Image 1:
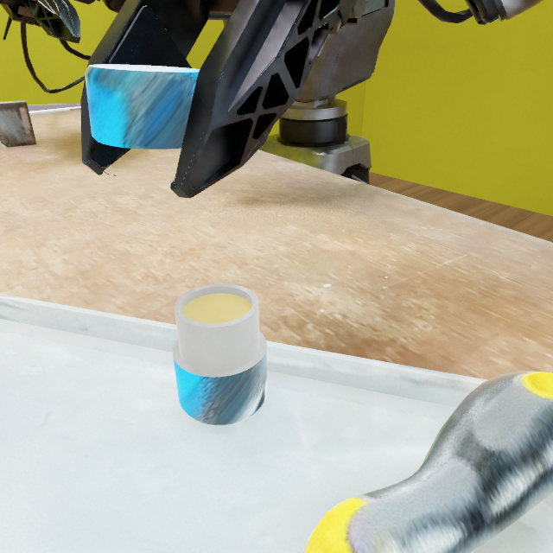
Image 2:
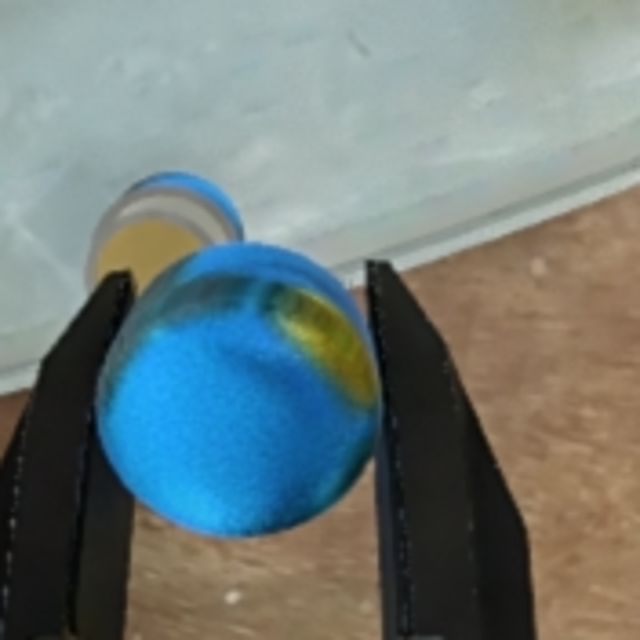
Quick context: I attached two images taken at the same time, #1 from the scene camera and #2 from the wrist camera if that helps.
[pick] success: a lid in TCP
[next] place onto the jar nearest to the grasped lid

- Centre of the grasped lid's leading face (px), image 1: (153, 138)
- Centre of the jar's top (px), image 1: (216, 303)
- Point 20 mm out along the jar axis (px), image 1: (212, 247)
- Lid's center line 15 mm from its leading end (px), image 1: (150, 82)
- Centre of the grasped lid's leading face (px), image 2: (246, 361)
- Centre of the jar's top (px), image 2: (154, 281)
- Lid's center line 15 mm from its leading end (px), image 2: (239, 411)
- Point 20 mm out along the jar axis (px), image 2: (139, 310)
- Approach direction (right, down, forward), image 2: [0.09, -0.09, 0.99]
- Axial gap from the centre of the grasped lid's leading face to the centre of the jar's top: 50.5 mm
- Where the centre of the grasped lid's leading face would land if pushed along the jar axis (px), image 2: (253, 272)
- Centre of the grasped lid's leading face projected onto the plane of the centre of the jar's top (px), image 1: (172, 289)
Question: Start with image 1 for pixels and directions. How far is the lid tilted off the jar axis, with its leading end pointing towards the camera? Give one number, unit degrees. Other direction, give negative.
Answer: 1.3
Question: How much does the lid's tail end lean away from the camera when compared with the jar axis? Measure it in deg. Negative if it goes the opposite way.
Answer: 1.3
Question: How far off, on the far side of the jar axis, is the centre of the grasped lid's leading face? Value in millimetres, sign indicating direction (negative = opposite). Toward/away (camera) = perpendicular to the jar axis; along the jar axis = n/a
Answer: 12.3
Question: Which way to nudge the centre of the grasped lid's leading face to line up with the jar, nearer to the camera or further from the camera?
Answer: Nearer
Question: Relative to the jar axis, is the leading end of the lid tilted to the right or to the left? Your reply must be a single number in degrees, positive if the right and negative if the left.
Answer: -3.7
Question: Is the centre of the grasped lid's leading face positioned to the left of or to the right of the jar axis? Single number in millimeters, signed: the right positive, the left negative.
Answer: -13.9
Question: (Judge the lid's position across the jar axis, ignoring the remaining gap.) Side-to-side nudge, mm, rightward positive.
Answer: 13.9 mm
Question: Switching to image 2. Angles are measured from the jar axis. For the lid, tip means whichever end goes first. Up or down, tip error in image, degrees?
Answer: Up 3.6°
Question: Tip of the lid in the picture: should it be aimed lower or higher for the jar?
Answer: lower
